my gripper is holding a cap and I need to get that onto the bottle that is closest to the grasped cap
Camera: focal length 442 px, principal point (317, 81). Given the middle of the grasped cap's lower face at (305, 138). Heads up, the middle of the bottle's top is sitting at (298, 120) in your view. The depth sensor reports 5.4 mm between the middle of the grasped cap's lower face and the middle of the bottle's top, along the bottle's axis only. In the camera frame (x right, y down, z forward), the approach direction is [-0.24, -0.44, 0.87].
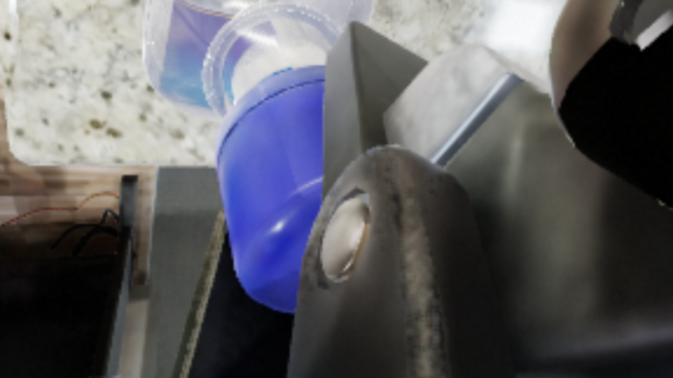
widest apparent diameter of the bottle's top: 139 px
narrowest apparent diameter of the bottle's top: 116 px
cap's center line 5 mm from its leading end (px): (313, 159)
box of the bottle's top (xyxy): [228, 56, 364, 176]
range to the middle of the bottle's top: 8.1 cm
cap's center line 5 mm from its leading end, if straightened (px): (311, 155)
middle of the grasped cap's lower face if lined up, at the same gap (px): (305, 136)
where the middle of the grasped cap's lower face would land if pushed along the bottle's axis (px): (298, 122)
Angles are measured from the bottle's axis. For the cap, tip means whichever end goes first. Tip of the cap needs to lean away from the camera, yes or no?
Yes
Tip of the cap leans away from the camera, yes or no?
No
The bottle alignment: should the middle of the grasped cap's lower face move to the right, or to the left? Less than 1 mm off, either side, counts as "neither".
neither
